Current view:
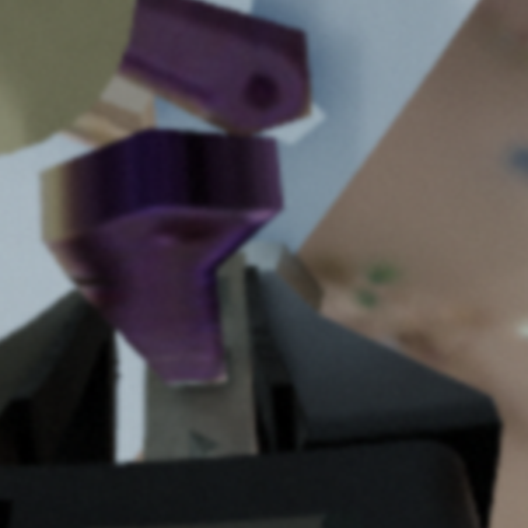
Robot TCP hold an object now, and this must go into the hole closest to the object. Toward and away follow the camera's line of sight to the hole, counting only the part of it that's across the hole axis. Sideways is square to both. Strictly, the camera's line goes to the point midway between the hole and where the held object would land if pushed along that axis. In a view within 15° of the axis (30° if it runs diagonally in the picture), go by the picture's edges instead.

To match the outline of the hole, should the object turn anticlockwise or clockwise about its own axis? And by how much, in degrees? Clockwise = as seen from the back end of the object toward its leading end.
clockwise, 2 degrees
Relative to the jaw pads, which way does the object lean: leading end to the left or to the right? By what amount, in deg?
right, 1 degree
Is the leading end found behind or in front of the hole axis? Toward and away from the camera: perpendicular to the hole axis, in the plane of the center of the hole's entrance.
in front
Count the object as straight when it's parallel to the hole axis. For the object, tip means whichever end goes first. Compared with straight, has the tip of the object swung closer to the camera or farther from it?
farther
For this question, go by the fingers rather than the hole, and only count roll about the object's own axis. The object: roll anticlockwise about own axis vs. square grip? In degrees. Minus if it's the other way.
1
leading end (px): (196, 365)
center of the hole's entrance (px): (198, 368)
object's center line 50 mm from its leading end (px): (176, 321)
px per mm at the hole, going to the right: 4.2
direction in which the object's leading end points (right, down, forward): [0.13, 0.41, 0.90]
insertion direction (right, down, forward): [0.21, 0.58, 0.79]
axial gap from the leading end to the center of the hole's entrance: 0.0060 m
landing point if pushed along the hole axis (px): (200, 374)
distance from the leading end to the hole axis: 0.0016 m
